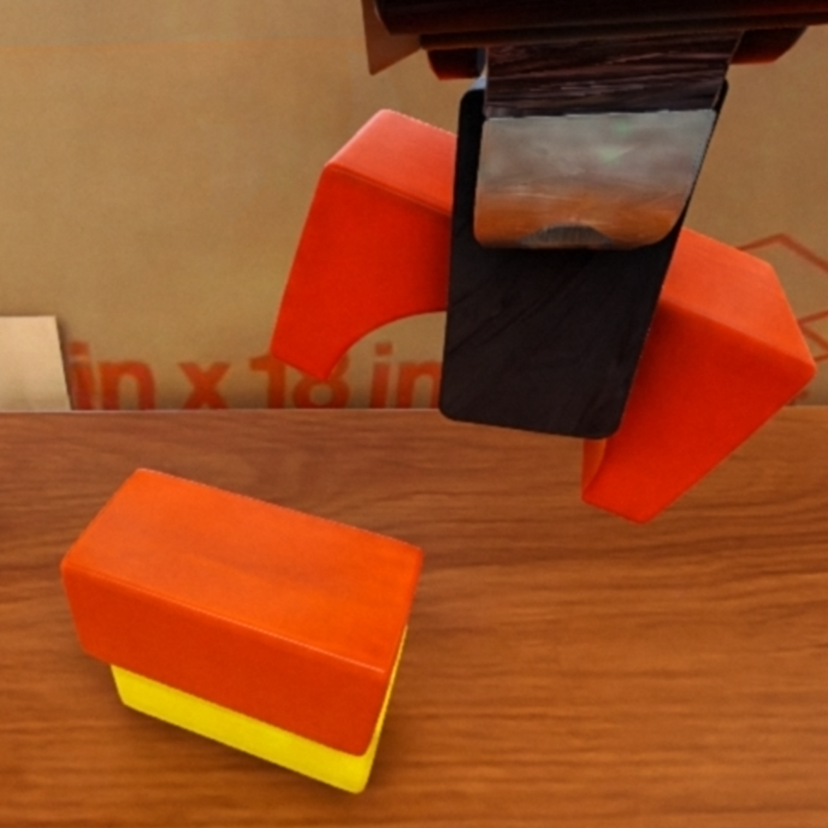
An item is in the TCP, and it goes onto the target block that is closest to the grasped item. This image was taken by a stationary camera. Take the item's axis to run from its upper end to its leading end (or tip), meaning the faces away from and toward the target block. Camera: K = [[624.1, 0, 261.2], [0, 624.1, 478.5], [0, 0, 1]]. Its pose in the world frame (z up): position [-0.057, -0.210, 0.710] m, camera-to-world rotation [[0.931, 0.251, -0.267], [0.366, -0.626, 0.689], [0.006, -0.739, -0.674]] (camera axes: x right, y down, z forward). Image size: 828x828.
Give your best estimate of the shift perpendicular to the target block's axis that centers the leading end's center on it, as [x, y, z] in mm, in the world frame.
[-28.7, -23.1, 0.0]
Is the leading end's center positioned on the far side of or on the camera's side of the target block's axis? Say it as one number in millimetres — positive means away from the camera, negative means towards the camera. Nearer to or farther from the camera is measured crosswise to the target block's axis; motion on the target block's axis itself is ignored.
+17.5
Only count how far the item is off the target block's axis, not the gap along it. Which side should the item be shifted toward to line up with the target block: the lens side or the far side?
the lens side
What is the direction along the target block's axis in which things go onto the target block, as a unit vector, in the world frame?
[0.00, 0.00, -1.00]
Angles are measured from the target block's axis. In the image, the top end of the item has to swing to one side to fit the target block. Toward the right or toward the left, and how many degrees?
Toward the left, 14°
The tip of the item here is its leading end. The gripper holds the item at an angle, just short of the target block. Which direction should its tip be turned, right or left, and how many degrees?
Right, 14 degrees
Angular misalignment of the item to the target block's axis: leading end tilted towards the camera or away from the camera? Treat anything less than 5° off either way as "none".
none
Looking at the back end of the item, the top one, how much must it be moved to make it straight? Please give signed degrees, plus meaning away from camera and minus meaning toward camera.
+4°
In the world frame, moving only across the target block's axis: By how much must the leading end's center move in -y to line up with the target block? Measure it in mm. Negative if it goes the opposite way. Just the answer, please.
+23.1
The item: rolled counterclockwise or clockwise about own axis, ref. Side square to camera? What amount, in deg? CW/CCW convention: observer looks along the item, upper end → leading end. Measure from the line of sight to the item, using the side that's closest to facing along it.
9° counterclockwise
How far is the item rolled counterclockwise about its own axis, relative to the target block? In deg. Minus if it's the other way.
0
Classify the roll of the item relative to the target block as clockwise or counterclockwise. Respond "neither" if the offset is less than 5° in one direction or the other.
neither
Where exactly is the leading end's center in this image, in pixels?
(462, 388)
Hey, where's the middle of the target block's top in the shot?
(244, 553)
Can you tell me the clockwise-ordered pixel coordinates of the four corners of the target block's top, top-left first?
(137, 462), (429, 543), (393, 680), (53, 563)
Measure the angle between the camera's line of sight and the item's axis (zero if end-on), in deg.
58
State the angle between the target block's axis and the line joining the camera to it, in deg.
41
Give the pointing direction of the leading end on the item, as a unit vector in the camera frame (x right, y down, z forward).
[-0.23, 0.64, 0.73]
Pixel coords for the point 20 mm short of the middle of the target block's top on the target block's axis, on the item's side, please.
(243, 469)
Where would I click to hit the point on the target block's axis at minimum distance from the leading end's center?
(242, 429)
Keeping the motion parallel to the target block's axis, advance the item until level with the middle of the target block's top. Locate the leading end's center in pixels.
(430, 510)
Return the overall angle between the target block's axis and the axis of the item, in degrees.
14
